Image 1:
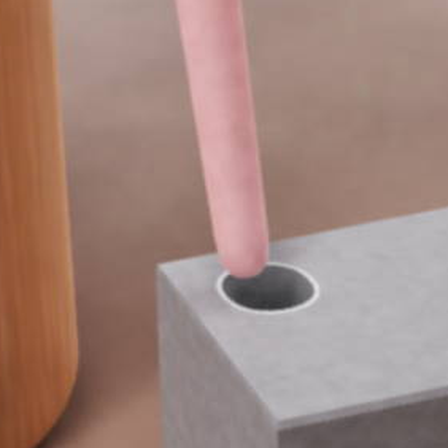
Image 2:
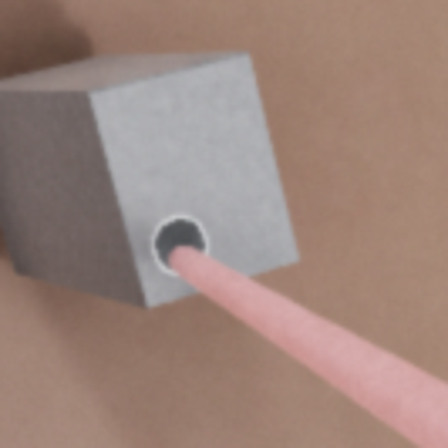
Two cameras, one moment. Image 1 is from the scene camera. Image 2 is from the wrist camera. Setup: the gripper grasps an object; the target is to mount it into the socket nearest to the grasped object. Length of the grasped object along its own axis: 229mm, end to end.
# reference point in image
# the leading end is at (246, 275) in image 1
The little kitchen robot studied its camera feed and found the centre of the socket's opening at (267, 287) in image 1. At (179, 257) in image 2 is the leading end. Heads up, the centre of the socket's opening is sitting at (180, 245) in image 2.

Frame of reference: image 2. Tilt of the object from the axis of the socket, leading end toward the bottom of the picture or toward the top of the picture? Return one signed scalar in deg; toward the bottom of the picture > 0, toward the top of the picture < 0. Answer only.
-7
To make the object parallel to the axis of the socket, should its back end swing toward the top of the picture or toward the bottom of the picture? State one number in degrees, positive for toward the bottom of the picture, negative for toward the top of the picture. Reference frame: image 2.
-7
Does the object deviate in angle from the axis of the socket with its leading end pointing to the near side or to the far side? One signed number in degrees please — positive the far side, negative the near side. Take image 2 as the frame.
4
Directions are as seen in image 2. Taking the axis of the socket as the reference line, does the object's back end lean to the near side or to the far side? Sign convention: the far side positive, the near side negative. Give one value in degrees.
-4
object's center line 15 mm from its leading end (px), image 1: (223, 110)
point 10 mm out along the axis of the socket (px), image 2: (208, 250)
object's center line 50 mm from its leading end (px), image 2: (308, 338)
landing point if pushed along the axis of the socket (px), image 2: (176, 257)
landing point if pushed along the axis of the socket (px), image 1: (246, 284)
